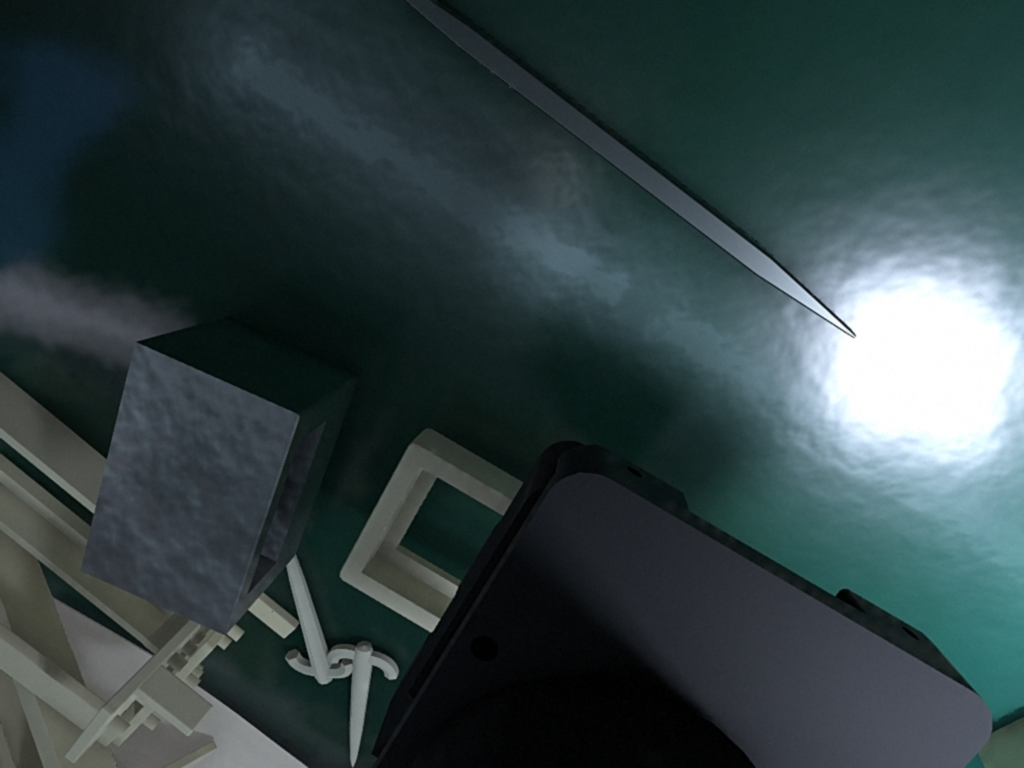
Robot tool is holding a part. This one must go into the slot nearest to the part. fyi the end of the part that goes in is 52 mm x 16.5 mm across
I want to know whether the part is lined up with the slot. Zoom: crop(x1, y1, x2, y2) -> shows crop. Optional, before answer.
crop(150, 290, 560, 700)
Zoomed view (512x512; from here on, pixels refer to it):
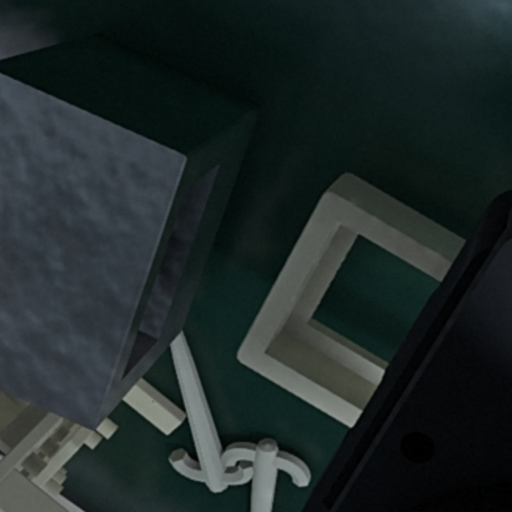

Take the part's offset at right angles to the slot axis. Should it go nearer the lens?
Yes

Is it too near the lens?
No

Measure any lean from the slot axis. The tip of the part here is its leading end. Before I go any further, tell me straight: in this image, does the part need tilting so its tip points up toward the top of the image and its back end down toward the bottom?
No

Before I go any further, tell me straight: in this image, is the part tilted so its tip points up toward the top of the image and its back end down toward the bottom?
Yes

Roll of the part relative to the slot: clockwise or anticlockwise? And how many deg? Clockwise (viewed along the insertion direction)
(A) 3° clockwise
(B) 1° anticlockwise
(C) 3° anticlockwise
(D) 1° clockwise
A

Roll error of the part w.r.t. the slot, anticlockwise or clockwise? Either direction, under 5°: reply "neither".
neither

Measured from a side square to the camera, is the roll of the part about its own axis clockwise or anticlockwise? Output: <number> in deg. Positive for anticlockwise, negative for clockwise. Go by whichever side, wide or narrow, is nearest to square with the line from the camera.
29
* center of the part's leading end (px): [289, 263]
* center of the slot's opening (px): [170, 271]
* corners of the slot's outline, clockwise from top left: [186, 189], [220, 162], [158, 340], [120, 381]
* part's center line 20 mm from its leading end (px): [358, 303]
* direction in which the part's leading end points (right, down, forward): [-0.86, -0.50, 0.02]
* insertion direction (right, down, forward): [-0.91, -0.40, 0.01]
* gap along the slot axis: 24.5 mm
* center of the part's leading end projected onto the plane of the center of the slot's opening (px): [200, 223]
